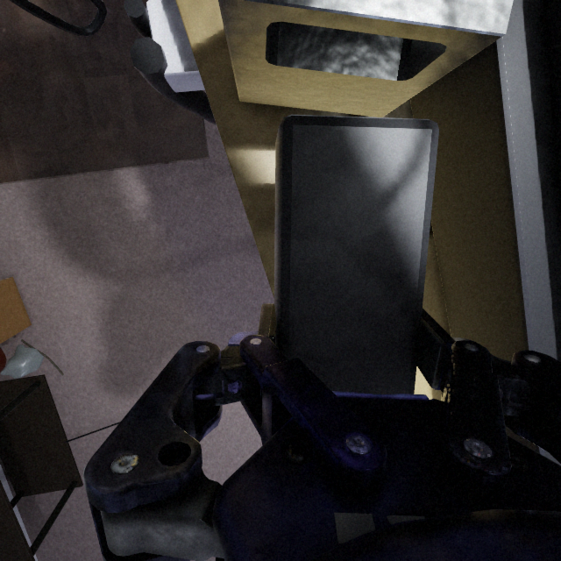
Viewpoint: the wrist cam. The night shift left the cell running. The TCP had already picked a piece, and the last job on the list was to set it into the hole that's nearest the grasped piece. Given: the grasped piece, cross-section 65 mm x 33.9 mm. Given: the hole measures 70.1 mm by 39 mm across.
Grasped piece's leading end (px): [351, 125]
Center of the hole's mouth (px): [348, 55]
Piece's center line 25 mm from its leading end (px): [348, 185]
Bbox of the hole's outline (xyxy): [265, 19, 453, 82]
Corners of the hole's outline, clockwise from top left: [266, 19], [453, 44], [407, 82], [265, 64]
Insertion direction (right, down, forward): [0.09, -0.97, -0.24]
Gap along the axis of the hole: 27.8 mm
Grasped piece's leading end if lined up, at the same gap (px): [339, 126]
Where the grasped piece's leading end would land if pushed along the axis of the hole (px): [361, 52]
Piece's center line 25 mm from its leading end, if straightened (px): [343, 185]
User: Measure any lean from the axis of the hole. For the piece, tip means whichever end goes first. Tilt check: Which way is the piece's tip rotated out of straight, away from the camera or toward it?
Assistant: The tip is rotated 3° away from the camera.
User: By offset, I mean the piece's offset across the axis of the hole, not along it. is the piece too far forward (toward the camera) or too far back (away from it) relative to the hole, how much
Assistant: too far forward, 3.0 mm
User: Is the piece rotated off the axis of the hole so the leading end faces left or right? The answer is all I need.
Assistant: Left
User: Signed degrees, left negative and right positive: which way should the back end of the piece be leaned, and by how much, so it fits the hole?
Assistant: -5°
